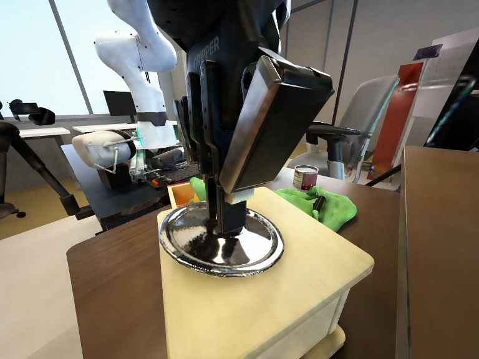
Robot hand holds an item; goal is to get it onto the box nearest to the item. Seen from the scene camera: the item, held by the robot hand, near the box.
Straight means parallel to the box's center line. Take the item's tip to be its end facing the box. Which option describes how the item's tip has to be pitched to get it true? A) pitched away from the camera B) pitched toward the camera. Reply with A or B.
A
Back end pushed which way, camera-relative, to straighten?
Toward the camera.
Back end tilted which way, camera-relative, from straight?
Away from the camera.
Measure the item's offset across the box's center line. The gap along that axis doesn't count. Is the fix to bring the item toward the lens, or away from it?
Away from the lens, 12.7 mm.
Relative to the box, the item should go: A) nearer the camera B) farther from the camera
B
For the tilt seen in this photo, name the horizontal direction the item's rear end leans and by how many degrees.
Right, 12°
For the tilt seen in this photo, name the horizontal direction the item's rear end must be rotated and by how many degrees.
Left, 12°
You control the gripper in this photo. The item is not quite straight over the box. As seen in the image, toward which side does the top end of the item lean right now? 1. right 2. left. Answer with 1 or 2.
1
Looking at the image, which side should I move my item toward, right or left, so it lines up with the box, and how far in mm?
Right, 18.6 mm
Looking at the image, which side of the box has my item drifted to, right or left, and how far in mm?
Left, 18.6 mm
